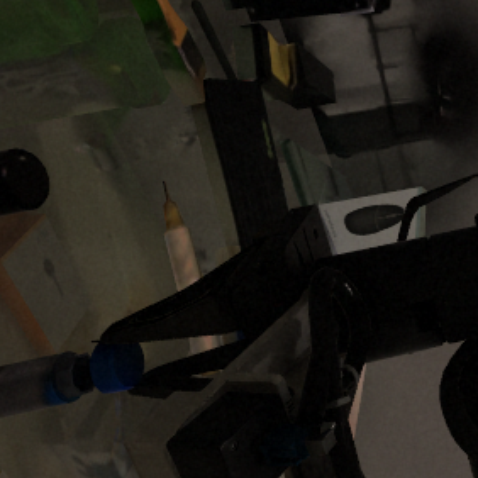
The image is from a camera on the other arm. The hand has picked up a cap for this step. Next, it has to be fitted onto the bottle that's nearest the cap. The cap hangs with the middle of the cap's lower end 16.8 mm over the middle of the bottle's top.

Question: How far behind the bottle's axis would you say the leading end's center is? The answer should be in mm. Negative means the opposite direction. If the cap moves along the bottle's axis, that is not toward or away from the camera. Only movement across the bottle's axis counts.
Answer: -9.3
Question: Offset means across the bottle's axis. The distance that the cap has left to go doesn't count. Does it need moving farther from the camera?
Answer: Yes.
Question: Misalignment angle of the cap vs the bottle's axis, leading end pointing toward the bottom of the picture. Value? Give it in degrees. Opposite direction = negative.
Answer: -1.2
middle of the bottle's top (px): (84, 373)
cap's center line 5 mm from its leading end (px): (119, 363)
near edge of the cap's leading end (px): (89, 370)
